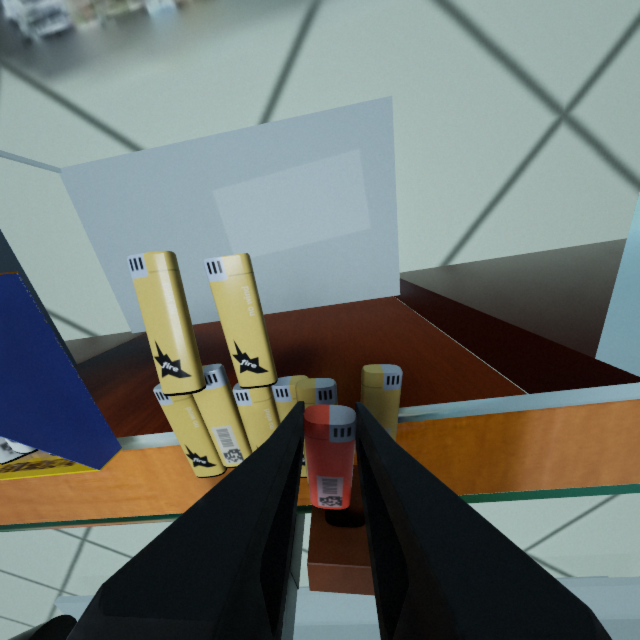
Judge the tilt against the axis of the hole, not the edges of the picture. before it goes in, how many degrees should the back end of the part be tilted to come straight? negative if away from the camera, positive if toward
-10°
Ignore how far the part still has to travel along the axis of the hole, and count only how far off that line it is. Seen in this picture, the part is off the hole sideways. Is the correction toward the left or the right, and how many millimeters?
Toward the right, 9 mm
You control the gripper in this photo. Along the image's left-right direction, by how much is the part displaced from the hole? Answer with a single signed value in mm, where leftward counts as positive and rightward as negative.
+9 mm
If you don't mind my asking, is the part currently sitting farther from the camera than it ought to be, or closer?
farther
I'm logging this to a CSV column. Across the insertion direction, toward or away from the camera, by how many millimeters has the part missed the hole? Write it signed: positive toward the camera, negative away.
-3
